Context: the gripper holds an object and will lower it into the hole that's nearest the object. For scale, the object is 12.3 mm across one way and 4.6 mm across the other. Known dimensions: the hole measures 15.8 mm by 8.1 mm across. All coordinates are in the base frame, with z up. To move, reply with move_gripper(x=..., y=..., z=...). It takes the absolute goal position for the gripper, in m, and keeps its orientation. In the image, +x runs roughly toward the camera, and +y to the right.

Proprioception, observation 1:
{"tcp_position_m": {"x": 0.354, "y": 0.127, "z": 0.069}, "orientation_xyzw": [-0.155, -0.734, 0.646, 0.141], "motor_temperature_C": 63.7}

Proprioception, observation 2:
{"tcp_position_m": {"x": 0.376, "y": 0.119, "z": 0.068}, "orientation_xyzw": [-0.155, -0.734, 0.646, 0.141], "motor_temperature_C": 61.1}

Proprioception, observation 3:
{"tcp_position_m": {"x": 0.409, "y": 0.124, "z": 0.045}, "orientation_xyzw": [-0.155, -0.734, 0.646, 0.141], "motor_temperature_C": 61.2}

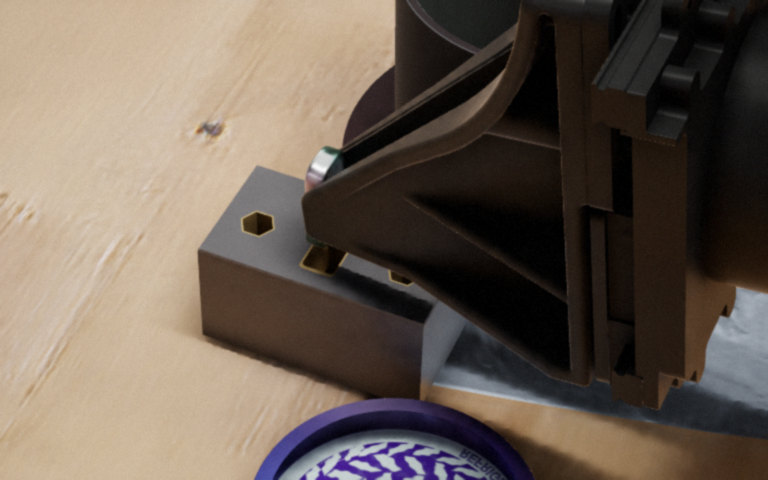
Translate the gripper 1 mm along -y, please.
move_gripper(x=0.409, y=0.123, z=0.045)
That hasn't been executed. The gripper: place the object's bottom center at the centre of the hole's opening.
move_gripper(x=0.411, y=0.125, z=0.043)
